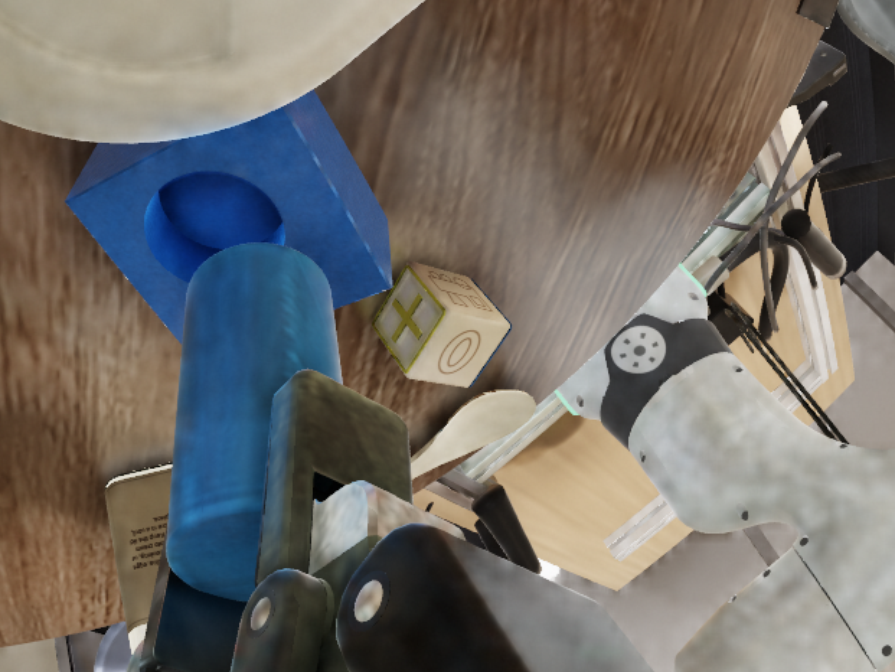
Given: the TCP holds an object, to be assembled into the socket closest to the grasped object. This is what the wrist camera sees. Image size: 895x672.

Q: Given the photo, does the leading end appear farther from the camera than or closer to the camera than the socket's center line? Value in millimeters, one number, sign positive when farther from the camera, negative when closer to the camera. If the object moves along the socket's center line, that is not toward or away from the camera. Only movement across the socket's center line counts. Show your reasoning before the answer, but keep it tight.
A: Leading end at [258, 298], socket at [213, 233]
Gap along the axis ≈ 23.0 mm
Pushed straight in, it lands at [268, 235]
Its miss has a component of 8.6 px closer to the camera
Scale that way ≈ 3.61 px/mm
Offset = 8.6 / 3.61 = 2.4 mm
Final answer: -2.4
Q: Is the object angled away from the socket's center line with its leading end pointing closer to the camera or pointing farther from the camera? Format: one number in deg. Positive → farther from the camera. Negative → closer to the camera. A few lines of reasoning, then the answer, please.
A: Leading end at [258, 298]
30 mm back along its center line: [260, 410]
If it were straight, that would be at [242, 406]
The difference has a component of 1.2 px farther from the camera
At about 3.89 px/mm, that's 1.2 / 3.89 = 0.3 mm
Its rear end leans asin(0.3 / 30) = 1° that way, so its leading end points closer to the camera
Final answer: -1
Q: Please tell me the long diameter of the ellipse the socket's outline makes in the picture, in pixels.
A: 142
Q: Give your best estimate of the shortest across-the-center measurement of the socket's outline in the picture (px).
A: 116
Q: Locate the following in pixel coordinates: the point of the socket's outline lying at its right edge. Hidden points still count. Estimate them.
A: [283, 247]
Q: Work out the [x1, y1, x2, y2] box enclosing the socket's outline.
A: [144, 171, 284, 288]
